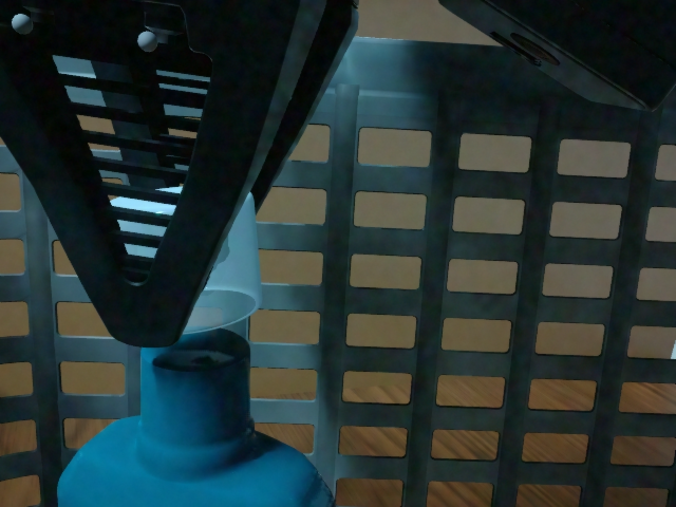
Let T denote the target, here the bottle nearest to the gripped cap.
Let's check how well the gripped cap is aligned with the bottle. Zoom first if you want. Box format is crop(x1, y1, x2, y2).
crop(80, 240, 290, 450)
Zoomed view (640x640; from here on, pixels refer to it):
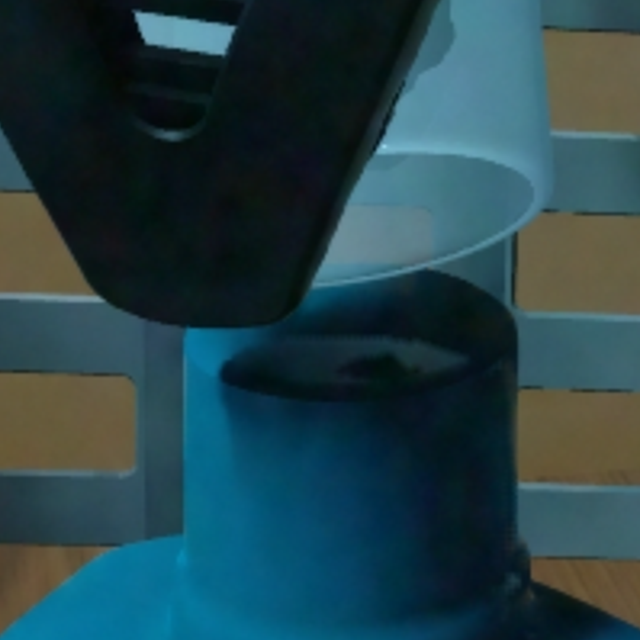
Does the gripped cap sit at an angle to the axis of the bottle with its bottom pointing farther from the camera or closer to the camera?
Closer
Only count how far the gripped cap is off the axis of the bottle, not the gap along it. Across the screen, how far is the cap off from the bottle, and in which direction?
0.9 mm to the left
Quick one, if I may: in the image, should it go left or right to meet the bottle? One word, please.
right
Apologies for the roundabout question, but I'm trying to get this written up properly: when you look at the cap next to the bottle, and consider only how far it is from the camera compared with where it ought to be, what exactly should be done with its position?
Move it farther from the camera
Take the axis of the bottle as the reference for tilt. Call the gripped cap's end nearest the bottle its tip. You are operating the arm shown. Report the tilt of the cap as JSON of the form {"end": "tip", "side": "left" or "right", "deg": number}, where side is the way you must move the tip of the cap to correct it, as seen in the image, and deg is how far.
{"end": "tip", "side": "left", "deg": 6}
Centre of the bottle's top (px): x=353, y=317
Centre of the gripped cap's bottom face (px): x=341, y=213
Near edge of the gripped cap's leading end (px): x=339, y=289
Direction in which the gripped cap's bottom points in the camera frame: [0.06, 0.97, 0.25]
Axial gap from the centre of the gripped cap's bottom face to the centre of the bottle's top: 9.5 mm
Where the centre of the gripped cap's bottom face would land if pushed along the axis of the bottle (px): x=341, y=327
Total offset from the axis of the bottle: 1.9 mm
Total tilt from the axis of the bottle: 7 deg
